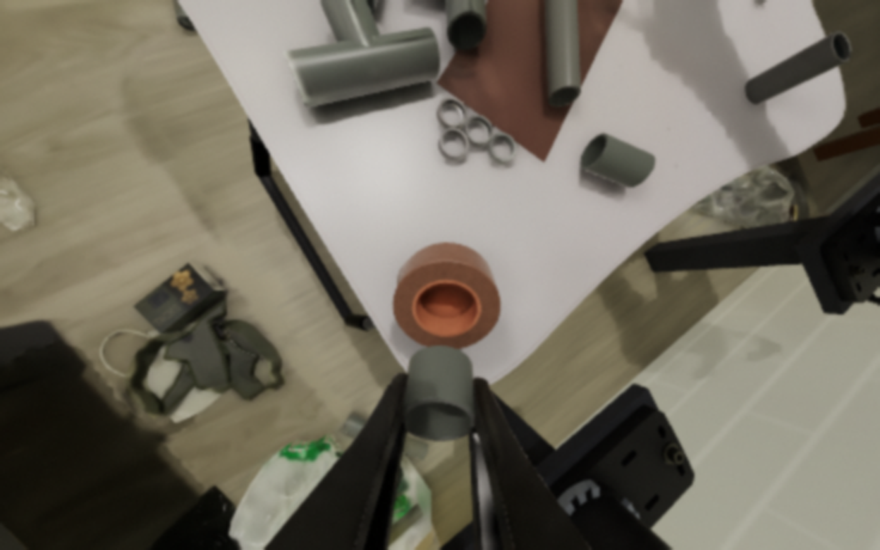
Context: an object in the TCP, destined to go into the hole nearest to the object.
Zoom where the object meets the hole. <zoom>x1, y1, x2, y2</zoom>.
<zoom>280, 220, 540, 480</zoom>
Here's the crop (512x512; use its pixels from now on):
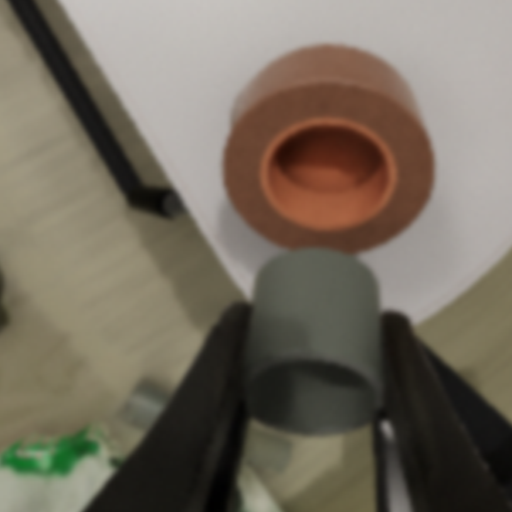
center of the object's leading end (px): [316, 291]
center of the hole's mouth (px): [327, 177]
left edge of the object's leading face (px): [253, 288]
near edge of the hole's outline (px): [329, 123]
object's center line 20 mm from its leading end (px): [312, 387]
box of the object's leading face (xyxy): [253, 246, 379, 330]
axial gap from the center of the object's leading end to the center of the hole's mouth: 26 mm
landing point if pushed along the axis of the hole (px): [319, 210]

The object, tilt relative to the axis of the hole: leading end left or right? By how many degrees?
0 degrees

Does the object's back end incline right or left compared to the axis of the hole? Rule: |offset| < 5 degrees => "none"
none

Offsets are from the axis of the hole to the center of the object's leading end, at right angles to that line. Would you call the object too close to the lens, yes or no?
No
